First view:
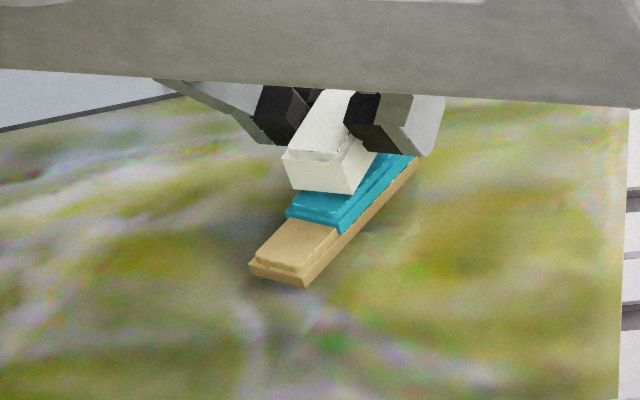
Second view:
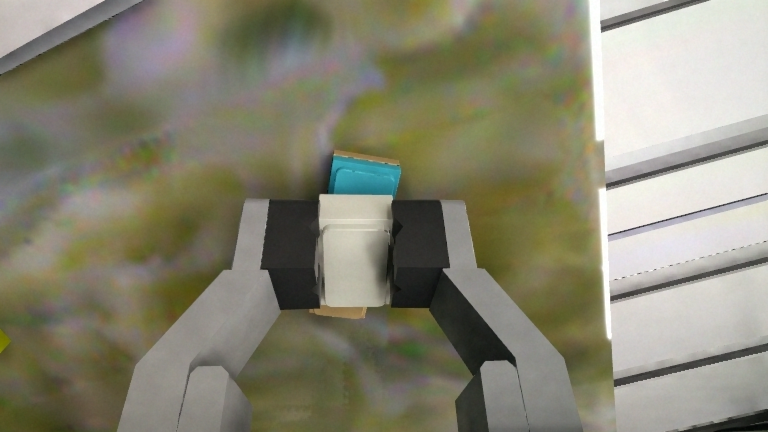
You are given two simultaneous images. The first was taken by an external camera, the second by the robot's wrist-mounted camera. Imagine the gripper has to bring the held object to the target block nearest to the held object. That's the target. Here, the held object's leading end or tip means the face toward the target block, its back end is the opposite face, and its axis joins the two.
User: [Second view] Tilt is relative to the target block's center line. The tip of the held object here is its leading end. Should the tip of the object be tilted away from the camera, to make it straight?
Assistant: Yes
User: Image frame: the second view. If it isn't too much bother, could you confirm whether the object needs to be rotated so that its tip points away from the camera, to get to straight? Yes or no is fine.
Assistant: Yes
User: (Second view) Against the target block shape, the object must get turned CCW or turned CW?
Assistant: CW
